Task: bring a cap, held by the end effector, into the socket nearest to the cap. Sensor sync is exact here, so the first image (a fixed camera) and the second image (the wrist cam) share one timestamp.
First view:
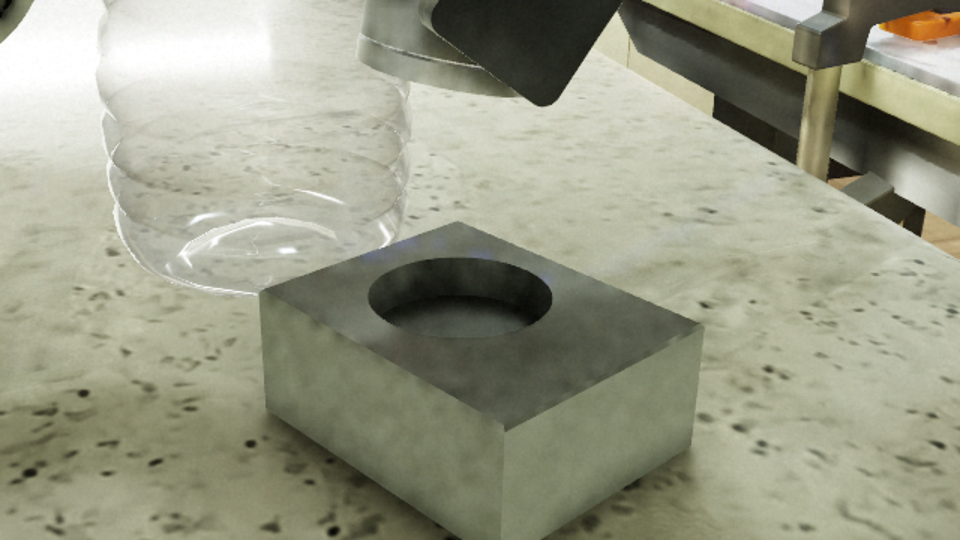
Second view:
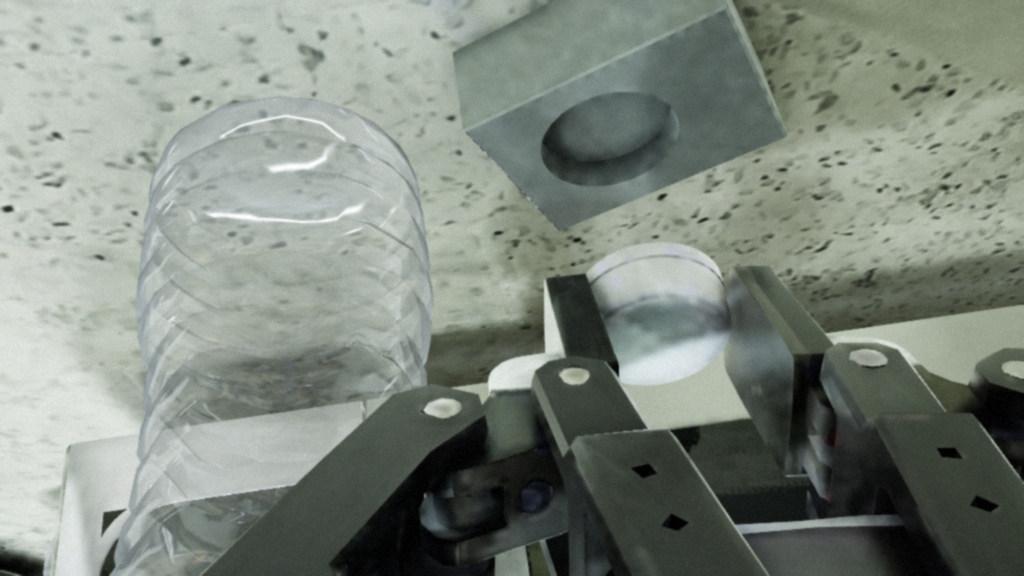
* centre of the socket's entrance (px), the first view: [460, 294]
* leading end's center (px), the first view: [452, 76]
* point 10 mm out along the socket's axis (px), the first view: [461, 236]
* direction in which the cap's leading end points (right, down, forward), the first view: [-0.20, 0.92, 0.33]
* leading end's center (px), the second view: [647, 294]
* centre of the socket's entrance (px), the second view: [609, 142]
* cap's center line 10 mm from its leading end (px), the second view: [657, 335]
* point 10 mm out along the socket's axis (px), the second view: [619, 180]
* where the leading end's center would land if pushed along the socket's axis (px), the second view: [612, 147]
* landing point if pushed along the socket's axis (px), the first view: [449, 298]
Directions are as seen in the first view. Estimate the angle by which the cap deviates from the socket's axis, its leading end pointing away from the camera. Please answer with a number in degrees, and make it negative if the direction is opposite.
-6
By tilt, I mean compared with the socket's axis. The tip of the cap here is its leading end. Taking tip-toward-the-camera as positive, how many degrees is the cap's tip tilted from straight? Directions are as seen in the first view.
6 degrees
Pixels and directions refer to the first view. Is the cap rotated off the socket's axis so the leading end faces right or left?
left
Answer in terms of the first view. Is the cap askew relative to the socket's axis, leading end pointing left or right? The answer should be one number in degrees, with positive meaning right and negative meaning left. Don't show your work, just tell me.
-10
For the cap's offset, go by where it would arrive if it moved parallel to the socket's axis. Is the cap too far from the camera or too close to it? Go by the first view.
Too close to the camera, by 1.2 mm.
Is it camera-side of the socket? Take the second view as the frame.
No.
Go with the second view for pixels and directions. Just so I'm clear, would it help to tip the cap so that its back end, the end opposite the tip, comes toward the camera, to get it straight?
No
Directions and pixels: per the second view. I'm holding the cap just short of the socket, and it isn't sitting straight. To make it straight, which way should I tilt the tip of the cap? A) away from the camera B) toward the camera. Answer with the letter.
B
